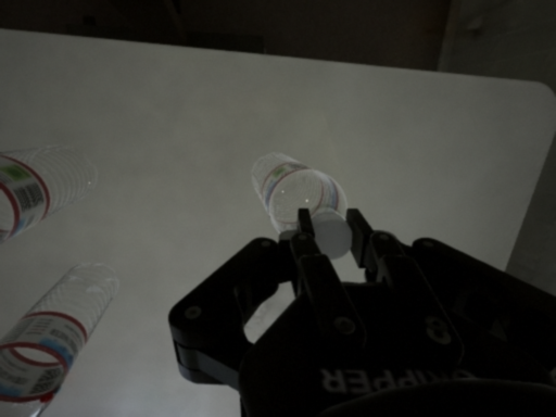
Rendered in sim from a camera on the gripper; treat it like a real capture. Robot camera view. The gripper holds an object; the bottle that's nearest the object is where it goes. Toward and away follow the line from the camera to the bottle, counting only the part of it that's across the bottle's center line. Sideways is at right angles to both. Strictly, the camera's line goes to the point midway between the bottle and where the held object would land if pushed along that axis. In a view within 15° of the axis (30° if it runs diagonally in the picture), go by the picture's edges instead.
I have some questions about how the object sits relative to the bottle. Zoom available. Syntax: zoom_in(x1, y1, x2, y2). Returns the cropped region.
zoom_in(260, 170, 370, 280)
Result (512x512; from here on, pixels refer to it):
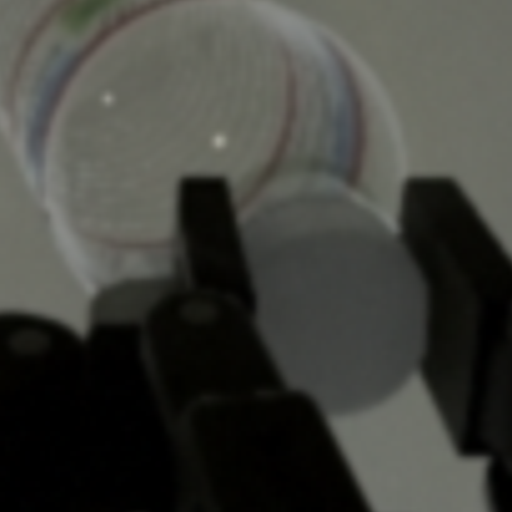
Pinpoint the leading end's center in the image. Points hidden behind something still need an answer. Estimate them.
[310, 286]
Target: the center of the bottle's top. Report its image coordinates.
[296, 249]
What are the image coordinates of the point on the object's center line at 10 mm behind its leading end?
[324, 314]
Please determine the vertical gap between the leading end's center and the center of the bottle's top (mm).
11.9 mm
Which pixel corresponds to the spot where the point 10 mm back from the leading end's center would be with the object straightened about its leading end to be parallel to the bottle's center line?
[340, 316]
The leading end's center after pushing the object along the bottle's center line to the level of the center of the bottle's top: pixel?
[279, 255]
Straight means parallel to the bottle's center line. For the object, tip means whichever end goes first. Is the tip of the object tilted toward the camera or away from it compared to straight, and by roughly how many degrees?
Away from the camera, 10.8°
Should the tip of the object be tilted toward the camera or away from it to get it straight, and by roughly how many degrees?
Toward the camera, 10.8°
